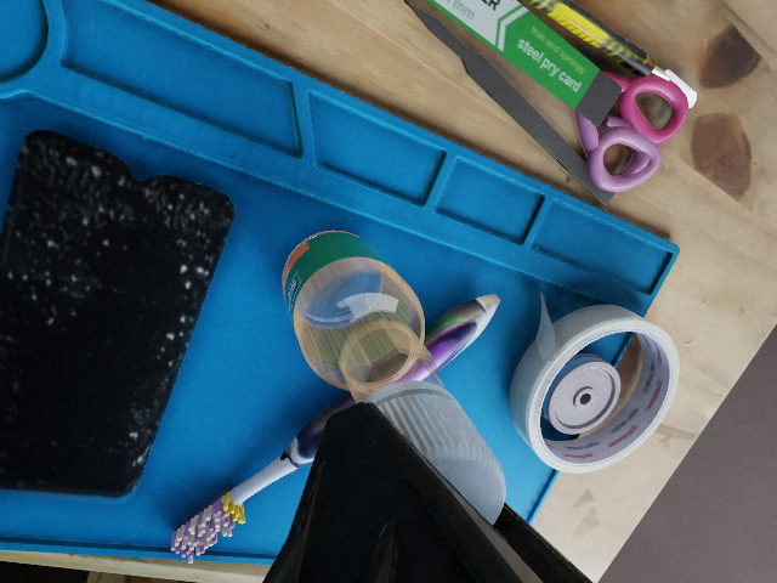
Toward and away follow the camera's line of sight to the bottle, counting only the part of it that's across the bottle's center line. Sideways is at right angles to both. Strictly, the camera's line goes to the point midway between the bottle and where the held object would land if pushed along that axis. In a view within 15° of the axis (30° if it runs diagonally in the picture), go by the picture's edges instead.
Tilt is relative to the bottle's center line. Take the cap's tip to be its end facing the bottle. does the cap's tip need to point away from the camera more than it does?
yes

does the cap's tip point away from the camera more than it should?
no

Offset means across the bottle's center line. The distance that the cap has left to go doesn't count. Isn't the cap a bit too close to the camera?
Yes

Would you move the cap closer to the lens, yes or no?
No

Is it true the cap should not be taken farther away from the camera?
No

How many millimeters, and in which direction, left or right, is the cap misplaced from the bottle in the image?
6 mm, left

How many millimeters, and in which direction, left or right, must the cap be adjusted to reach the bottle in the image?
6 mm, right

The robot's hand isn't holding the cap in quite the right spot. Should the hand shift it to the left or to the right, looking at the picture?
It should shift it to the right.
